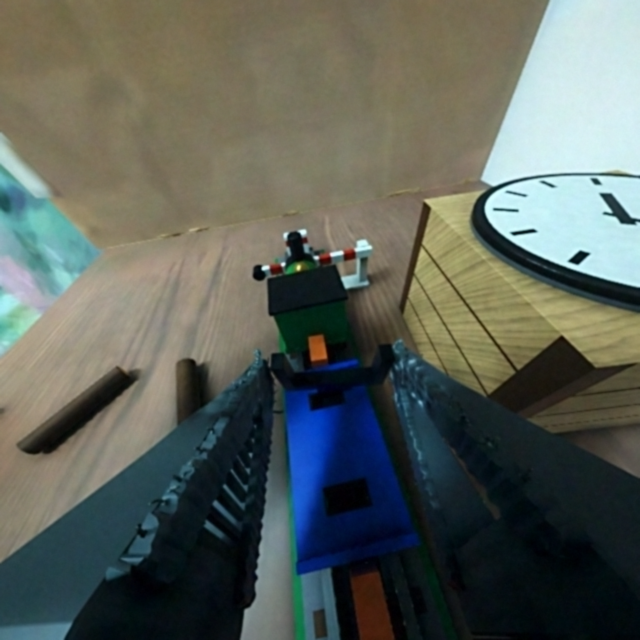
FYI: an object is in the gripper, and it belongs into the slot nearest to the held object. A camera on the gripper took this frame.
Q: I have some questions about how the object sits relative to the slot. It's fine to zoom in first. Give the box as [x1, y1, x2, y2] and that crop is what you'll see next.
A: [250, 300, 380, 430]
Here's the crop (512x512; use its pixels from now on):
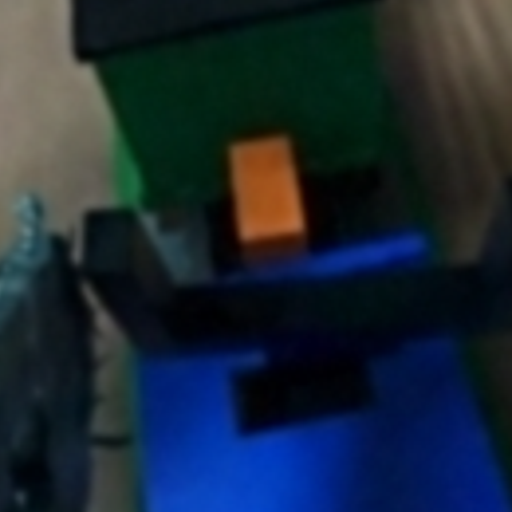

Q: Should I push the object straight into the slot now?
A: Not yet. Swing the object's upper end 7 degrees further from the camera, pivoting on its lower end. Roll it 8 degrees anticlockwise, as seen from its upper end. Shift the object 6 mm to the left and 1 mm further from the camera. Then push it straight in.
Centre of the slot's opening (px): (300, 388)
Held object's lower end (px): (331, 338)
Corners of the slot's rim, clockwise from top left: (234, 375), (356, 347), (370, 402), (243, 431)
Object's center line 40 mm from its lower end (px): (321, 232)
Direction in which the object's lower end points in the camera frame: [0.08, 0.55, 0.83]
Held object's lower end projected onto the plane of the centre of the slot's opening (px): (339, 387)
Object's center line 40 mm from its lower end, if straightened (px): (309, 196)
